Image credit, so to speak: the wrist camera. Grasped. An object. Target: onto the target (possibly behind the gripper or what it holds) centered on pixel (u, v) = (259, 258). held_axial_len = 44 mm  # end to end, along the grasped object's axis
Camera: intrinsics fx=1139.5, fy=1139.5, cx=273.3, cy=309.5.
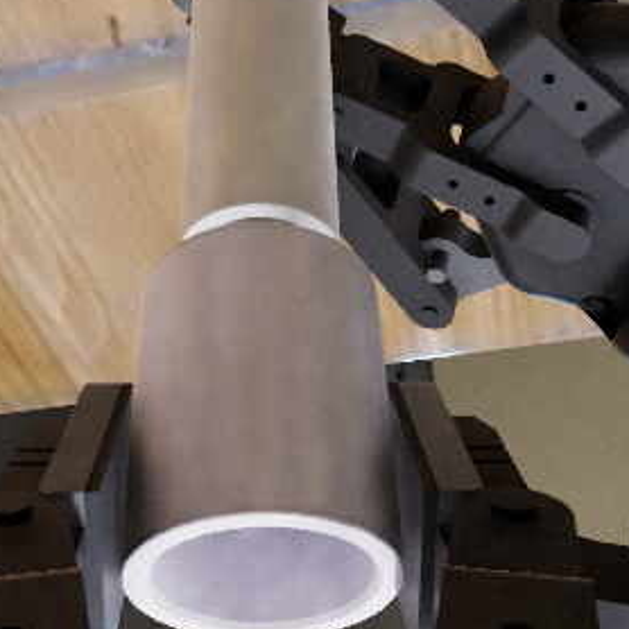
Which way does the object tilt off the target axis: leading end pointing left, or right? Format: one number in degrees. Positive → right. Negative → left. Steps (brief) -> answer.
Leading end at (258, 300)
30 mm back along its center line: (261, 483)
If it were straight, that would be at (258, 490)
The difference has a component of 3.5 px right
At about 7.84 px/mm, that's 3.5 / 7.84 = 0.4 mm
Its back end leans asin(0.4 / 30) = 1° that way, so its leading end points left
=> -1

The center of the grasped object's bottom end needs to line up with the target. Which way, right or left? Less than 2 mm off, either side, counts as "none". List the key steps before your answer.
Leading end at (258, 300), target at (259, 258)
Gap along the axis ≈ 20.6 mm
Pushed straight on, it lands at (259, 192)
Its miss has a component of 0.4 px left
Scale that way ≈ 6.26 px/mm
Offset = 0.4 / 6.26 = 0.1 mm
=> none

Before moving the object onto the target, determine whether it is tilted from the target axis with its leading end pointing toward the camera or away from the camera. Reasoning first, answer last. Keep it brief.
If it were straight, the object would be seen about 54° from end-on
It's seen about 51° from end-on
Its back end leans 54 - 51 = 3° toward the camera, so its leading end points away from the camera
=> Away

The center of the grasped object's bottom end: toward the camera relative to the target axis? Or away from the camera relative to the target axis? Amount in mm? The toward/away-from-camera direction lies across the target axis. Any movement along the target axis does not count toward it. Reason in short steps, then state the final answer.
Leading end at (258, 300), target at (259, 258)
Gap along the axis ≈ 20.6 mm
Pushed straight on, it lands at (259, 192)
Its miss has a component of 65.8 px toward the camera
Scale that way ≈ 4.0 px/mm
Offset = 65.8 / 4.0 = 16.4 mm
=> Toward, 16.4 mm

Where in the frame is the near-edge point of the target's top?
(259, 205)

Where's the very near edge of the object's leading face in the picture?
(259, 219)

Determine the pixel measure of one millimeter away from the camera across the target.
3.7

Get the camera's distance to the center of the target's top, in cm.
18.9 cm
